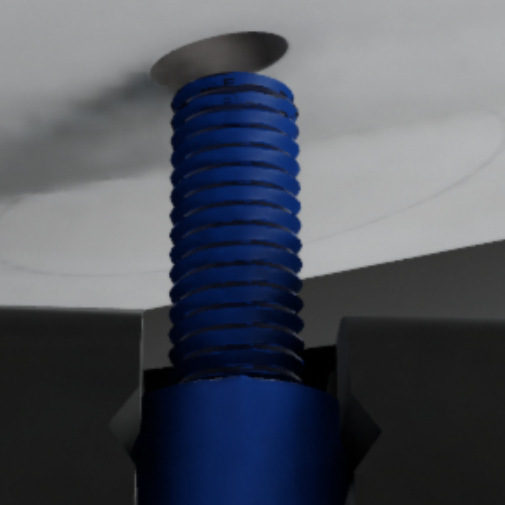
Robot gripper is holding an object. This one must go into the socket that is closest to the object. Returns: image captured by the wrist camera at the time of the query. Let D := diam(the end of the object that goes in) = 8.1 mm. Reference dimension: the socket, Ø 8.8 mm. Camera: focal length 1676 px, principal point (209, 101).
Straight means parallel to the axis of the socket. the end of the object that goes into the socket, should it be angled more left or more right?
left
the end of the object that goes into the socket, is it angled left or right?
right
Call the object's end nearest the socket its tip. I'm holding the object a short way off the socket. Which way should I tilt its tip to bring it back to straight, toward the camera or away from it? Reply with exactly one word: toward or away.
toward
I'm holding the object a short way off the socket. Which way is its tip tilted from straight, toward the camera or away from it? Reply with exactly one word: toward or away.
away
